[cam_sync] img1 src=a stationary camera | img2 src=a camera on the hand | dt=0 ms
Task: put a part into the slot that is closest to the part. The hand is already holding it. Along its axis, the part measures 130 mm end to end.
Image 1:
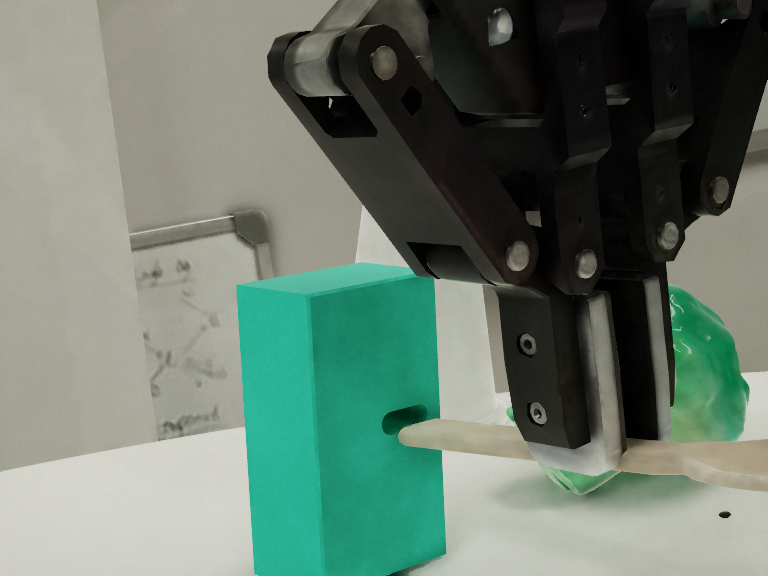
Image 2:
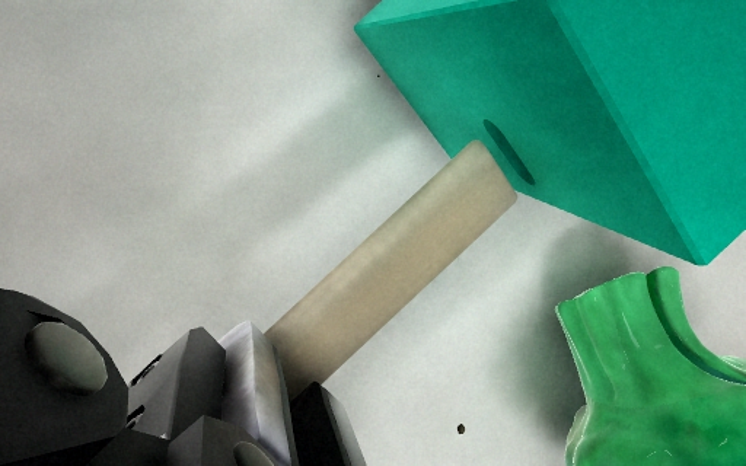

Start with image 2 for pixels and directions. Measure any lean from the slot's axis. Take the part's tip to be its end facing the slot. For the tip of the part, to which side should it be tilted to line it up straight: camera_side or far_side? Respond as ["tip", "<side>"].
["tip", "camera_side"]
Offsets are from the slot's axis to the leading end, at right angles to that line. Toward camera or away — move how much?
3.8 mm toward the camera.
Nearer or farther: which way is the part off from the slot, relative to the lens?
Farther
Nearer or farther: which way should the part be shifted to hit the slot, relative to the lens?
Nearer
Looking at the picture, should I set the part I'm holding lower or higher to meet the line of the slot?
higher
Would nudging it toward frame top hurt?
No
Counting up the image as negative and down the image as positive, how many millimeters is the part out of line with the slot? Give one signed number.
+0.6 mm
